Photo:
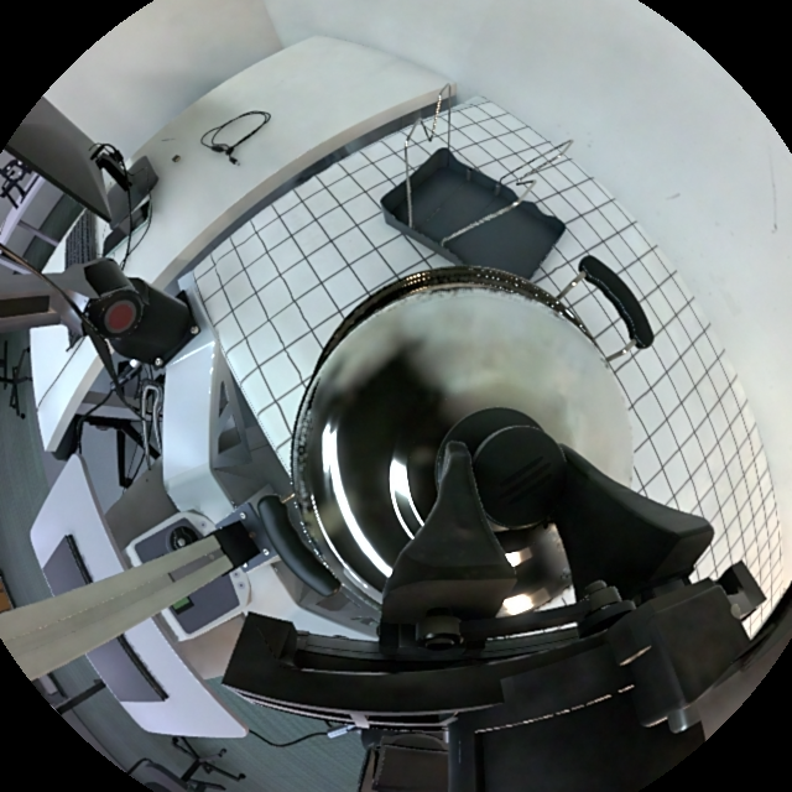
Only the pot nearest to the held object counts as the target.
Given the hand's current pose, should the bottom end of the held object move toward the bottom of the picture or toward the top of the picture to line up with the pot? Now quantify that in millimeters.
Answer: 24.7 mm up
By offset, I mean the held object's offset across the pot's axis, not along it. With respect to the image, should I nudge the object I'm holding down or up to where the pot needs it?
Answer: up
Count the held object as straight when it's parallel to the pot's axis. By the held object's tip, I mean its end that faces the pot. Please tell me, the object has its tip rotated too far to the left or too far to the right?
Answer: Too far to the left.
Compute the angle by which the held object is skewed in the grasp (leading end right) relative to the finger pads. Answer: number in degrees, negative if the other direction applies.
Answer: 0
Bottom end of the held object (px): [475, 463]
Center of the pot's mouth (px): [470, 421]
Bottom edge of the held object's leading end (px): [467, 625]
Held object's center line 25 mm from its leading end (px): [486, 467]
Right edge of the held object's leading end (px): [624, 453]
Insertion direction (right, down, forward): [0.10, 0.11, 0.99]
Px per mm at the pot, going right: 1.5
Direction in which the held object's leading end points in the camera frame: [0.02, 0.13, 0.99]
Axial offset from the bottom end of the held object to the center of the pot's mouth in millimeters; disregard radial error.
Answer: Can't tell exactly when looking along the axis: roughly 10 to 32 mm. A side view would settle it.
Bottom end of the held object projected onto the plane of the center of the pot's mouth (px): [470, 459]
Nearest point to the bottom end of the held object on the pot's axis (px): [476, 420]
